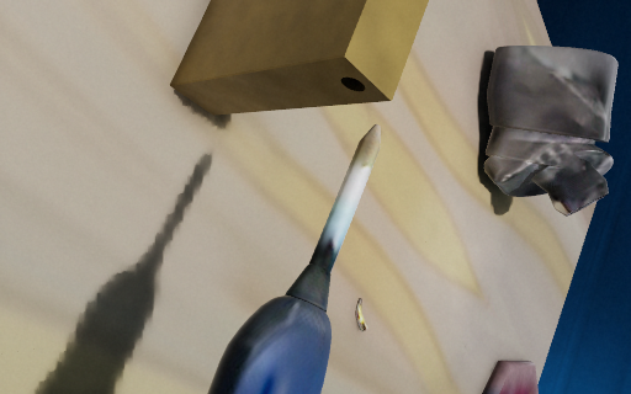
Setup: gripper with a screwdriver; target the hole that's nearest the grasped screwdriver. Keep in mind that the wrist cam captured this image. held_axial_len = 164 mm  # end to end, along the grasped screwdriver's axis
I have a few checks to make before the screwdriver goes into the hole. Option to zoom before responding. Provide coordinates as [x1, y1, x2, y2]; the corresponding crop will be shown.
[290, 10, 480, 200]
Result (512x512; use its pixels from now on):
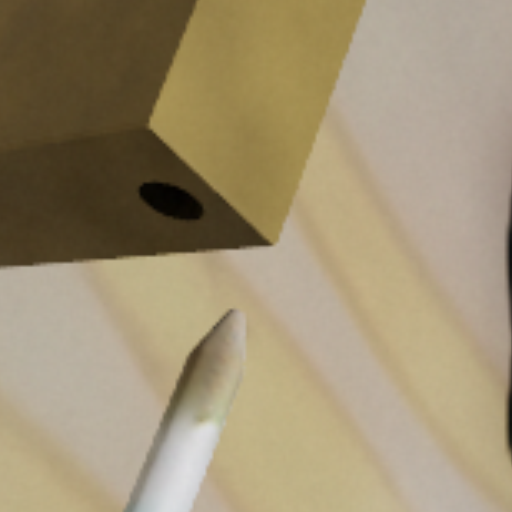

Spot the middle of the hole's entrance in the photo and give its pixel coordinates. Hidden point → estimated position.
(171, 201)

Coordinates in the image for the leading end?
(237, 311)

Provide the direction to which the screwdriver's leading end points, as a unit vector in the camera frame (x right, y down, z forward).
[0.35, -0.88, 0.33]

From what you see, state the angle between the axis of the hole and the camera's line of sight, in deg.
64

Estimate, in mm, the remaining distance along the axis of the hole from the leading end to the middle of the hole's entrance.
8.3 mm

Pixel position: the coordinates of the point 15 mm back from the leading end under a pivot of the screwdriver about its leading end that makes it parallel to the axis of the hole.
(185, 451)

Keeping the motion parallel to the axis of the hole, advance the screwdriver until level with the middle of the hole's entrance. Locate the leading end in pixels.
(264, 237)
